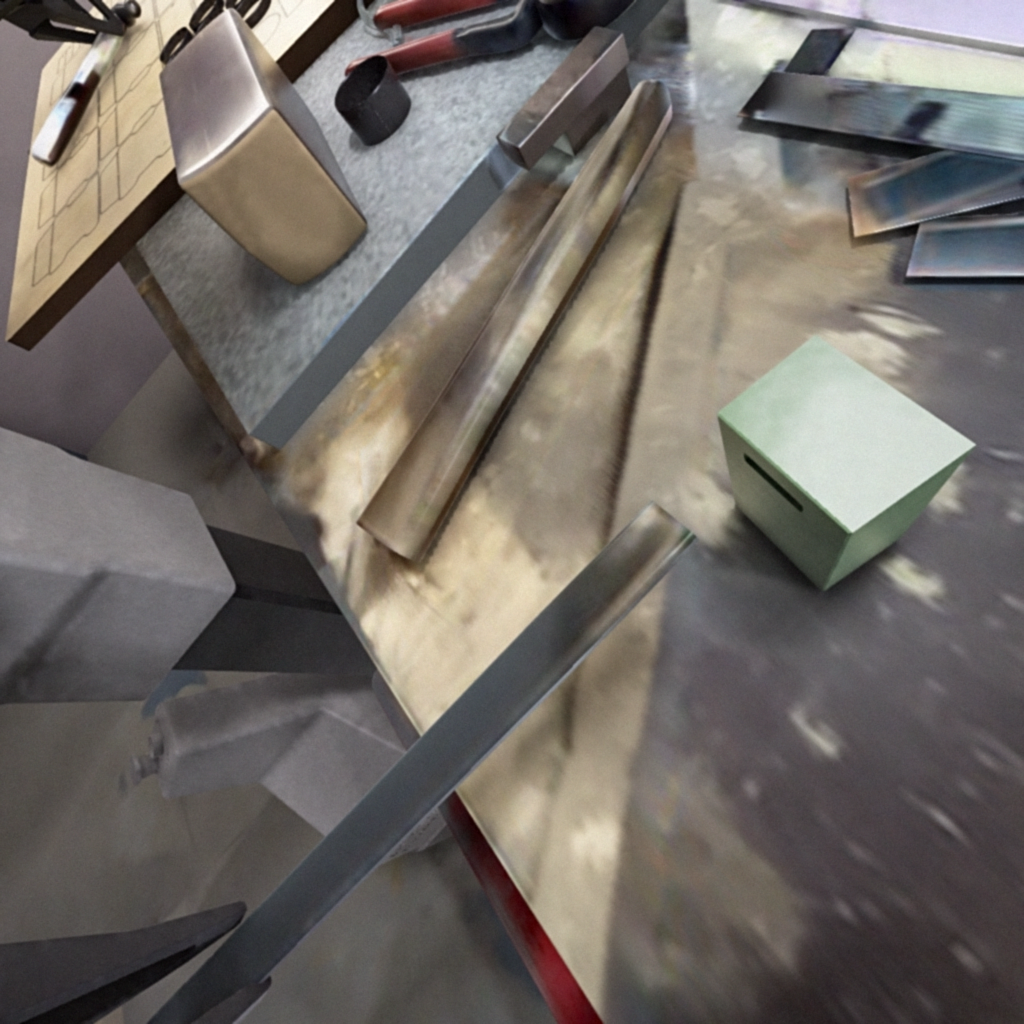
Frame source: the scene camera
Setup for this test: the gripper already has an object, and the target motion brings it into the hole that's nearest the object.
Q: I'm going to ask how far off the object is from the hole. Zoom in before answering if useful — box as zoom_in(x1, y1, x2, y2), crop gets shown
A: zoom_in(400, 350, 850, 800)
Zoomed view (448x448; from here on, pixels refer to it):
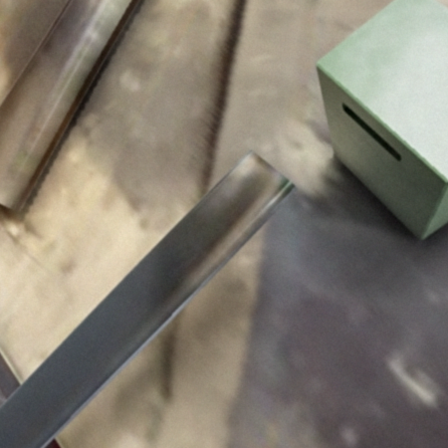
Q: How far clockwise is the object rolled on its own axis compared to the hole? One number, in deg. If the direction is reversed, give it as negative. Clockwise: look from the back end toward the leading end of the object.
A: -20
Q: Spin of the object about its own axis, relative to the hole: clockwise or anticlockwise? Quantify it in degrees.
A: anticlockwise, 20°
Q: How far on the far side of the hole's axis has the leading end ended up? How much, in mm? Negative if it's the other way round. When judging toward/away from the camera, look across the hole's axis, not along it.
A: -1.5
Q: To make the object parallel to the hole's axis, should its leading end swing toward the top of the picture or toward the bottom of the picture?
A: down
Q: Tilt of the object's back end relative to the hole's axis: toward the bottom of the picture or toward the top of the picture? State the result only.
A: down
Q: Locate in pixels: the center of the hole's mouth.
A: (370, 131)
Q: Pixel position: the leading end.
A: (273, 168)
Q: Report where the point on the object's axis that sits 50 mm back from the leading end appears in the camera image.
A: (145, 298)
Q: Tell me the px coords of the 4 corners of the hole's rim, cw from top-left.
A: (341, 100), (401, 155), (400, 163), (342, 109)
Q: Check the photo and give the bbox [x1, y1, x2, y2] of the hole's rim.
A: [341, 100, 401, 163]
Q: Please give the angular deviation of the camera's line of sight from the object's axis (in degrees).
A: 87°
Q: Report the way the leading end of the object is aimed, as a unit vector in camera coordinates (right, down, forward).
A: [0.67, -0.73, -0.15]
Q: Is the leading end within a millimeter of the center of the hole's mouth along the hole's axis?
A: no
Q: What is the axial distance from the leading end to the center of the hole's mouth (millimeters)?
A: 24.5 mm
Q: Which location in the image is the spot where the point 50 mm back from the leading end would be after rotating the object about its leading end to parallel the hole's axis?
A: (129, 279)
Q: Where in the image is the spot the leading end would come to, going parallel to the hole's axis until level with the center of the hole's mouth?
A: (350, 108)
